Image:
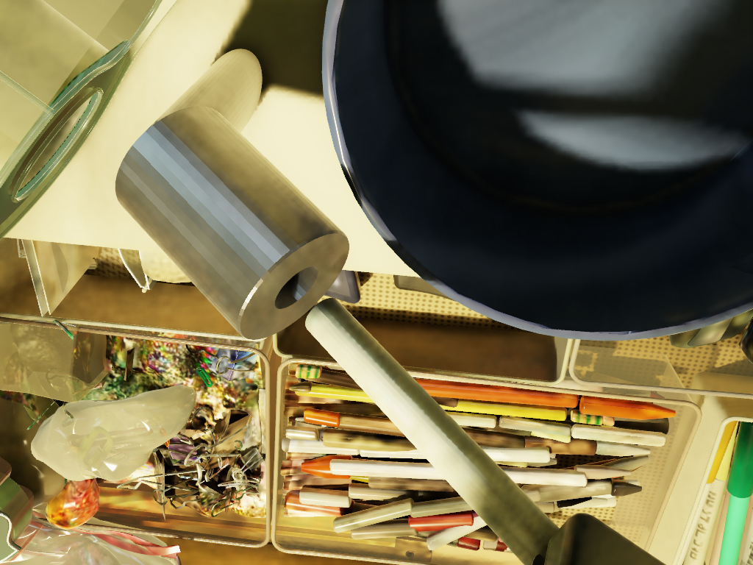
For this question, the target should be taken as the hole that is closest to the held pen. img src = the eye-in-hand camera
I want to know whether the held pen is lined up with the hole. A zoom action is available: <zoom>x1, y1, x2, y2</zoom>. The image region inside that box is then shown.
<zoom>220, 210, 410, 400</zoom>
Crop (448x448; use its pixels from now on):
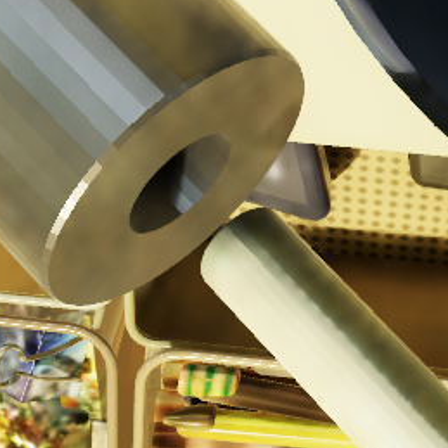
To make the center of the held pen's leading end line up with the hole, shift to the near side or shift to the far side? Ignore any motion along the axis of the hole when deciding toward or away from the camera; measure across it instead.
near side
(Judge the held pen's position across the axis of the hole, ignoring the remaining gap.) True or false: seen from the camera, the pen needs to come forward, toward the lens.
True
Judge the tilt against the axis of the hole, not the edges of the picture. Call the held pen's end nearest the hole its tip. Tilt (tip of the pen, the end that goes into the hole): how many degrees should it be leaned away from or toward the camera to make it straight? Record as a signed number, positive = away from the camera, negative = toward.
-9°
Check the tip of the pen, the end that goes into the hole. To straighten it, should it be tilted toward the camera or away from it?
Toward the camera
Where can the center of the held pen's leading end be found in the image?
(237,242)
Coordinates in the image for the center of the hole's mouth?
(180,183)
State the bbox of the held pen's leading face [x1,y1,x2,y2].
[197, 204, 276, 280]
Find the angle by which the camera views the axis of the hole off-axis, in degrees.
68
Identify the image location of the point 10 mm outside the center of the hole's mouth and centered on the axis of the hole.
(263,268)
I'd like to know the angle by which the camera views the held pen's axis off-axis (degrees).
61
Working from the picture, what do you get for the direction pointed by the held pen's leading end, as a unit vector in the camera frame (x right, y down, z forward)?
[-0.63, -0.62, 0.46]
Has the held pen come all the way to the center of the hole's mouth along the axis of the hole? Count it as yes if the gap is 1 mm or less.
no
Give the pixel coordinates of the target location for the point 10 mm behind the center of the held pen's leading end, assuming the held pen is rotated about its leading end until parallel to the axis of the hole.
(320,327)
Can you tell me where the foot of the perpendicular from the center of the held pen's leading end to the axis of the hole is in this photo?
(228,232)
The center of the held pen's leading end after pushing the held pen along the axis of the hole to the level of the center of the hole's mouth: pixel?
(190,195)
